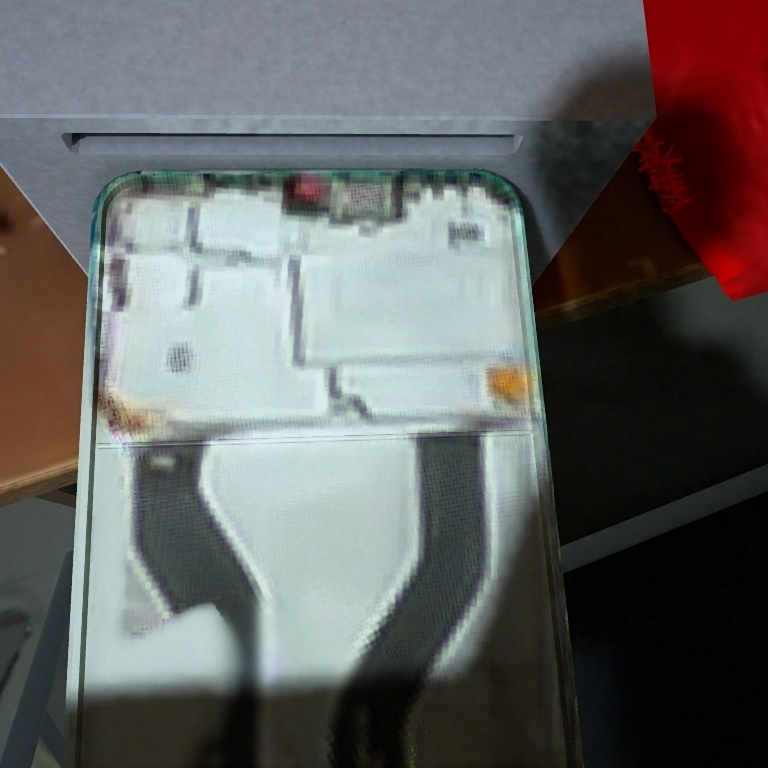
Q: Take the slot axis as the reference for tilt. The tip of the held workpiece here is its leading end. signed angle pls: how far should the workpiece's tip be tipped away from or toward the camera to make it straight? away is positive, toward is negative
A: -4.0°
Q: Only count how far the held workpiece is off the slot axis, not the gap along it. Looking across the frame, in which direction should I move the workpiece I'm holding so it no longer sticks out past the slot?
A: To the left.
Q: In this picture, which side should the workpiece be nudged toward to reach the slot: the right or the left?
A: It should be nudged toward the left.
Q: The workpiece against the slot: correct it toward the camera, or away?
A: toward the camera
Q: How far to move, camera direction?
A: 8.7 mm toward the camera.
